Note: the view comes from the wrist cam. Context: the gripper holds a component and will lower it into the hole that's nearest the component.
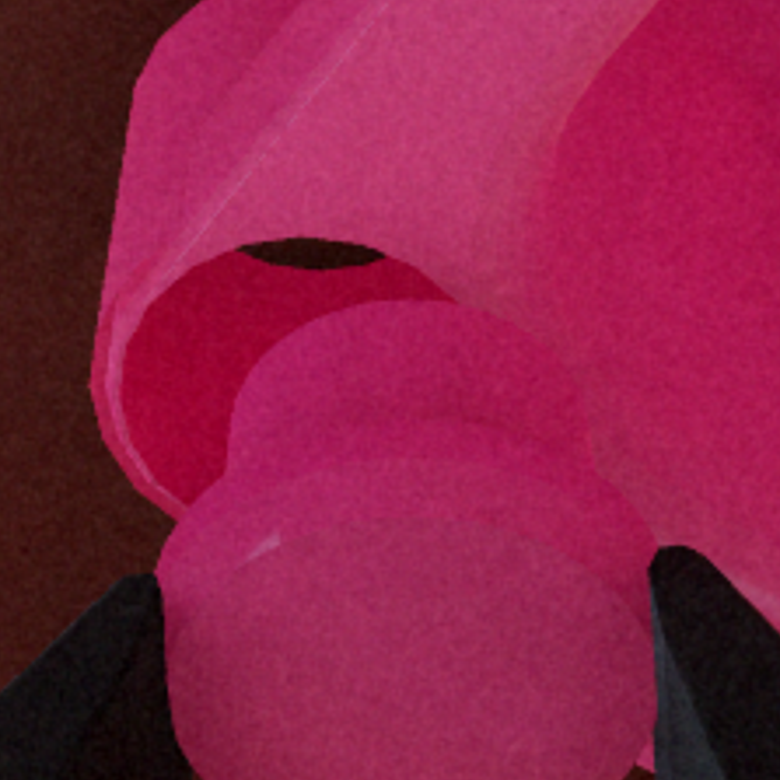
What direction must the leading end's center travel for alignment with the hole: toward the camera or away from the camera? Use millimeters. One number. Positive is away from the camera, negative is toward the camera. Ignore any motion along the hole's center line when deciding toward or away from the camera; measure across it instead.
2.3

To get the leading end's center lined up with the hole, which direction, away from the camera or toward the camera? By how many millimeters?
away, 2.3 mm

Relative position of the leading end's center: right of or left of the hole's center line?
right

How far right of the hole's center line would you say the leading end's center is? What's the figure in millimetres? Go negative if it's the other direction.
6.5

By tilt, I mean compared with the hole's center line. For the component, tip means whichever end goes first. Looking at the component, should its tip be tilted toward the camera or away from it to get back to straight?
away
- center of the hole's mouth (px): (306, 394)
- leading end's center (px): (409, 437)
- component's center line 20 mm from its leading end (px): (412, 697)
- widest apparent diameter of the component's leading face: 359 px
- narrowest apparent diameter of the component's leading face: 268 px
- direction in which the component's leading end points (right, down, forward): [0.01, -0.49, 0.87]
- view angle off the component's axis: 44°
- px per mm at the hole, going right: 15.6
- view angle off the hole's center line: 37°
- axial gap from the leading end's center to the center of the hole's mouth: 7.2 mm
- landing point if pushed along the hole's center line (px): (408, 365)
